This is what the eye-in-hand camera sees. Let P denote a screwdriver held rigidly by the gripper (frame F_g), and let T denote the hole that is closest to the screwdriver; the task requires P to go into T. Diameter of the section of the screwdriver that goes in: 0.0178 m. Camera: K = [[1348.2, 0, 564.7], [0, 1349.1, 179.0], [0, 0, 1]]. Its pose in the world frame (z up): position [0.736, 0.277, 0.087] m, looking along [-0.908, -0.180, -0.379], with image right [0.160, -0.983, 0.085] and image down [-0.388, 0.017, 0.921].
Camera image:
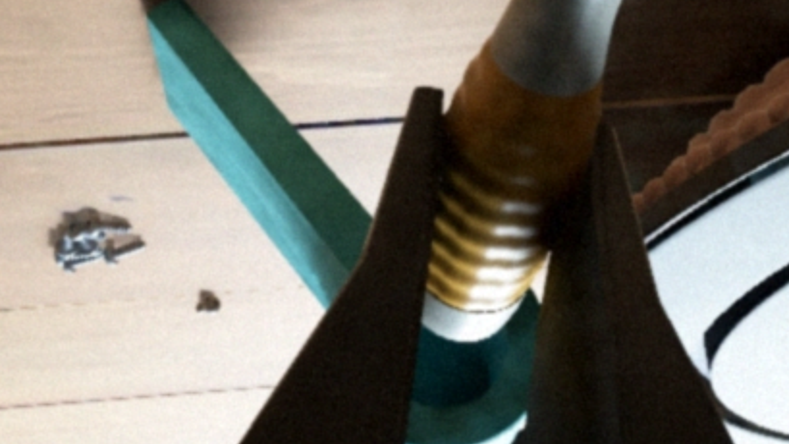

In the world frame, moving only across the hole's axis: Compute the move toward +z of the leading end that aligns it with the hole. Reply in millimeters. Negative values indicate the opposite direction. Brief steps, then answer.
Move to the right ≈ -0.5 mm, along [0.00, -0.95, 0.31]
Move away from the viewer ≈ -2.3 mm, along [0.00, -0.31, -0.95]
z: -0.5 × 0.31 + -2.3 × -0.95 = 2.0 mm
=> 2.0
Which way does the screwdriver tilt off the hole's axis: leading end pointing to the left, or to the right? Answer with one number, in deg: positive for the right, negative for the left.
-2
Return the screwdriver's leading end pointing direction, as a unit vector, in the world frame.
[-0.94, 0.14, 0.31]
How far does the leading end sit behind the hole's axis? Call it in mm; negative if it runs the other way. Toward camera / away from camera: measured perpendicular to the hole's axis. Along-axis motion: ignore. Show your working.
Leading end at (456, 308), hole at (442, 342)
Gap along the axis ≈ 9.6 mm
Pushed straight in, it lands at (450, 328)
Its miss has a component of 15.5 px away from the viewer
Scale that way ≈ 6.8 px/mm
Offset = 15.5 / 6.8 = 2.3 mm
=> 2.3
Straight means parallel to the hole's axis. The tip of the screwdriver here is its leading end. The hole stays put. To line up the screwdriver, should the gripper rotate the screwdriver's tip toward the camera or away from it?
Rotate the tip 20° away from the camera.
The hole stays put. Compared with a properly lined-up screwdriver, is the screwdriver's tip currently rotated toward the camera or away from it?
The tip is rotated 20° toward the camera.
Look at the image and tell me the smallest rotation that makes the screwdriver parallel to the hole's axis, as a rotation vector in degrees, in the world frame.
[0, -18, 8]
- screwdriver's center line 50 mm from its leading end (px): (551, 41)
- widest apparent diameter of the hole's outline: 133 px
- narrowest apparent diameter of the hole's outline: 126 px
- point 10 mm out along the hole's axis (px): (448, 321)
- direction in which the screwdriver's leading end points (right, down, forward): [-0.27, 0.65, 0.71]
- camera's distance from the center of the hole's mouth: 19.3 cm
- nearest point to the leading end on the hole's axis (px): (448, 322)
